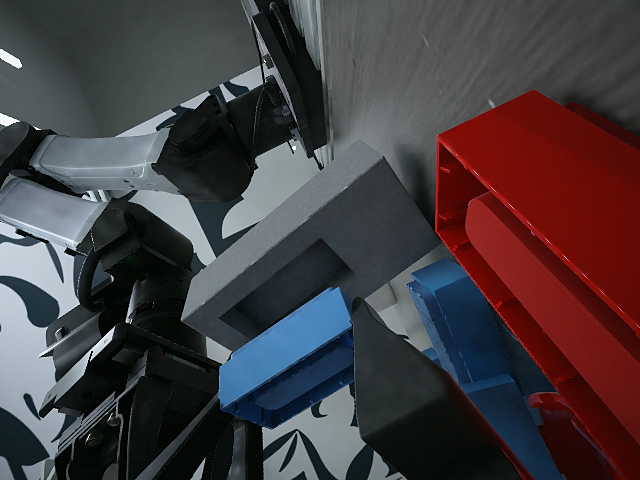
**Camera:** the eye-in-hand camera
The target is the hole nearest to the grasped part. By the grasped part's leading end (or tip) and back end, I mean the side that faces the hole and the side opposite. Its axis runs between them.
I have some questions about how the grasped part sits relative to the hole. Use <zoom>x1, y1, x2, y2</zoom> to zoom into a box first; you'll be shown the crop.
<zoom>170, 170, 420, 420</zoom>
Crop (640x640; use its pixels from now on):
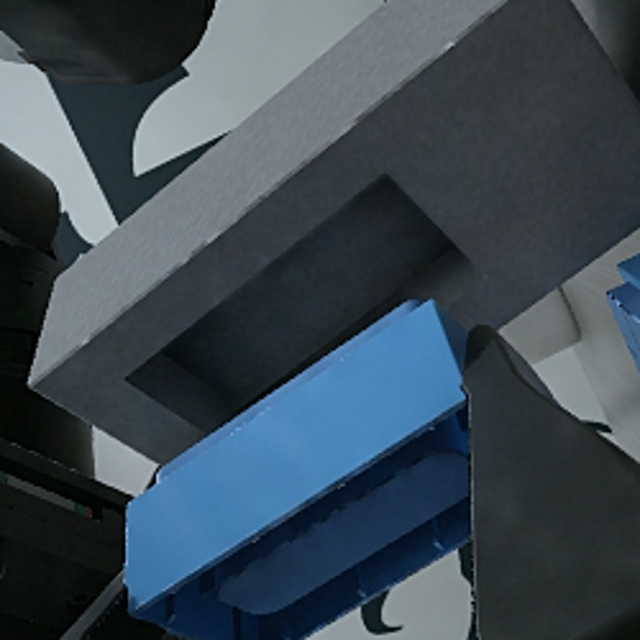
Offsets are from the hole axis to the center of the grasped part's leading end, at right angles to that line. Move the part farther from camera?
No
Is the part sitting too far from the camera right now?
Yes
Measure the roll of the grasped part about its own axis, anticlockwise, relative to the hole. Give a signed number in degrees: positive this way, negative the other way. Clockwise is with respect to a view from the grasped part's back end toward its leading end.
-1
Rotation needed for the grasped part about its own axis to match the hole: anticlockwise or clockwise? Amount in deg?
1° anticlockwise
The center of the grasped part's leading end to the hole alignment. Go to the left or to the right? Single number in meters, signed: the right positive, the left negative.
-0.0004
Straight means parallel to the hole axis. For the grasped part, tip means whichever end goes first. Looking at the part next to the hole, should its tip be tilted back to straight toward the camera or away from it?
Its tip should be tilted back away from the camera.
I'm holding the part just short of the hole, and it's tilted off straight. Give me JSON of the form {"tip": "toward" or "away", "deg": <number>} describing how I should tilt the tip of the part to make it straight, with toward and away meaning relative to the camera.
{"tip": "away", "deg": 6}
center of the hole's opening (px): (308, 327)
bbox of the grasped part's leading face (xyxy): [148, 290, 497, 524]
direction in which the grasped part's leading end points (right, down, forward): [-0.22, -0.57, 0.79]
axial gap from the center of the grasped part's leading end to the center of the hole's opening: 0.0203 m
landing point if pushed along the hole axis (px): (312, 342)
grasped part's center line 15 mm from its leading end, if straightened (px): (337, 487)
